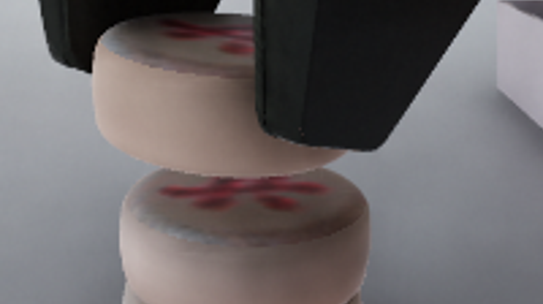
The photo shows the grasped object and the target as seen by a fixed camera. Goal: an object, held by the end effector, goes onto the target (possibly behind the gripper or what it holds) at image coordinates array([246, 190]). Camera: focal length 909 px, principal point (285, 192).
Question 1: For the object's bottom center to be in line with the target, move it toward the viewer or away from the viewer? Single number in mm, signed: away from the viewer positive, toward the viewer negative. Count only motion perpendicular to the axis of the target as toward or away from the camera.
1.7
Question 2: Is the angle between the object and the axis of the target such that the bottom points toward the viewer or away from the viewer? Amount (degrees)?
Away, 0.7 degrees
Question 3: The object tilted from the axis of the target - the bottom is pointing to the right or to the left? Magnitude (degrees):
Left, 2.6 degrees
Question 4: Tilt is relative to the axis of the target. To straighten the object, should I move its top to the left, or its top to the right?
Top to the left
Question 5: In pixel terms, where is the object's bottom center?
(228, 135)
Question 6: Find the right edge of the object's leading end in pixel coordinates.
(356, 142)
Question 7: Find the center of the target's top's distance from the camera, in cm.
9.6 cm
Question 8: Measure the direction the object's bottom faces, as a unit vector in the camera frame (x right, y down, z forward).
[-0.07, 0.92, 0.38]
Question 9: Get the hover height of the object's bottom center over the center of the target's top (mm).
6.7 mm
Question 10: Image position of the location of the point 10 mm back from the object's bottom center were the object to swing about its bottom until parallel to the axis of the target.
(228, 36)
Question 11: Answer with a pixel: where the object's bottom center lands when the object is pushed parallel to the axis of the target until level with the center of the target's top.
(227, 196)
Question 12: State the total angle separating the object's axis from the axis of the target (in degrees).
2.7 degrees
